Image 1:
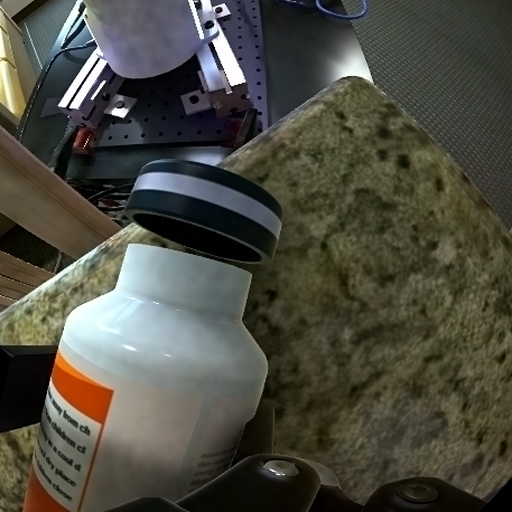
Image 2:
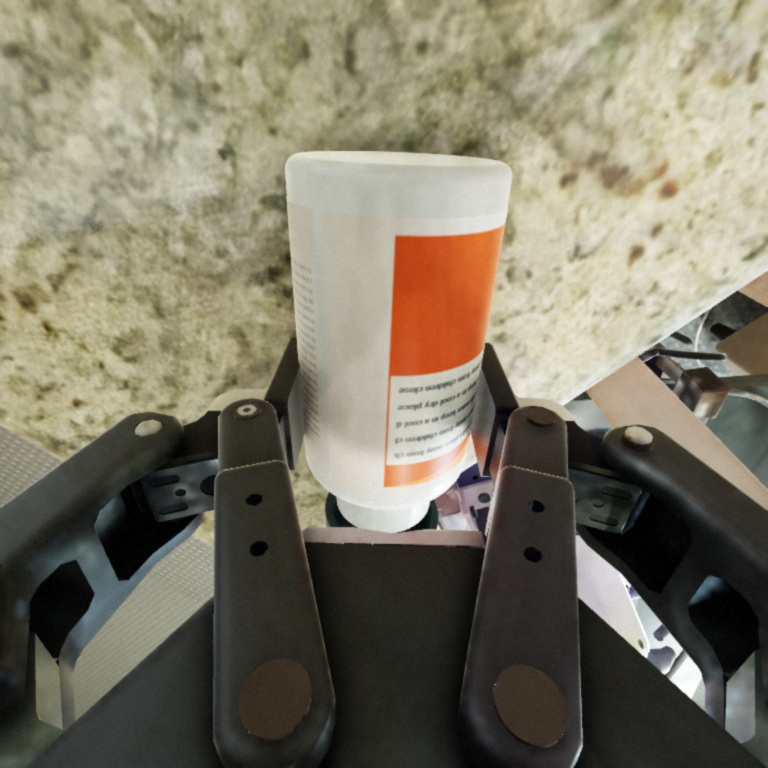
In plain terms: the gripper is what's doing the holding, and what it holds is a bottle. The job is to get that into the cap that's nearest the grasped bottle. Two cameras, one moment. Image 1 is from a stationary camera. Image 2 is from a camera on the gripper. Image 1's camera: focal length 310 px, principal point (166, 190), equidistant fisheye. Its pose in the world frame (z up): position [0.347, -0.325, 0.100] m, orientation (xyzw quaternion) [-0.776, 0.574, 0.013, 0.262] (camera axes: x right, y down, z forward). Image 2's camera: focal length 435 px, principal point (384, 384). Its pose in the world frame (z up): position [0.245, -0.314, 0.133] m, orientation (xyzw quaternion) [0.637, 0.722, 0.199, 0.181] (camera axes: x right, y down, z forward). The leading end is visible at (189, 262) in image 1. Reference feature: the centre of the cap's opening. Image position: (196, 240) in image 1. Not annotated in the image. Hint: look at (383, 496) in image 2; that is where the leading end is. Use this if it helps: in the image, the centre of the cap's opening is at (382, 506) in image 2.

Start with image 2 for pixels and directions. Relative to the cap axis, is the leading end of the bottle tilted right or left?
right
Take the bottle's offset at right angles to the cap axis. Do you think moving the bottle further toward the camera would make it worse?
Yes
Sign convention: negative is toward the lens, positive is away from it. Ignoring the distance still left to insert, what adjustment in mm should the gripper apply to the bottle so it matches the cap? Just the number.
1.0
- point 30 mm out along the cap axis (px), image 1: (156, 350)
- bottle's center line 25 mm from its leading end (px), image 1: (163, 357)
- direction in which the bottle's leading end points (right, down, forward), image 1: [0.26, -0.92, 0.31]
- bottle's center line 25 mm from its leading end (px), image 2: (386, 437)
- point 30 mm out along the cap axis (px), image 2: (394, 439)
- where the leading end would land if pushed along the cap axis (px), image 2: (381, 508)
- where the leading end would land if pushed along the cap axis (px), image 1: (197, 240)
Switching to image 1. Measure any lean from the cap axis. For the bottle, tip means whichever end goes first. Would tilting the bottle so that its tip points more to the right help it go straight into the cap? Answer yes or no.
yes
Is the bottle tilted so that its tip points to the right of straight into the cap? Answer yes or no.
no
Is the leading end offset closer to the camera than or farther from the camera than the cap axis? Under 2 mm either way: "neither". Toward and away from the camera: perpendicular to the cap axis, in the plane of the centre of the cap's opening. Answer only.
neither
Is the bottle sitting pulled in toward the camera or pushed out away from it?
Pulled in toward the camera, 1.1 mm.
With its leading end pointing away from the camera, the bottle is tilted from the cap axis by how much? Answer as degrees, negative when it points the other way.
1
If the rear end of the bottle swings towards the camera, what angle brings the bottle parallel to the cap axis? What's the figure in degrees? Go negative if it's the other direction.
-1
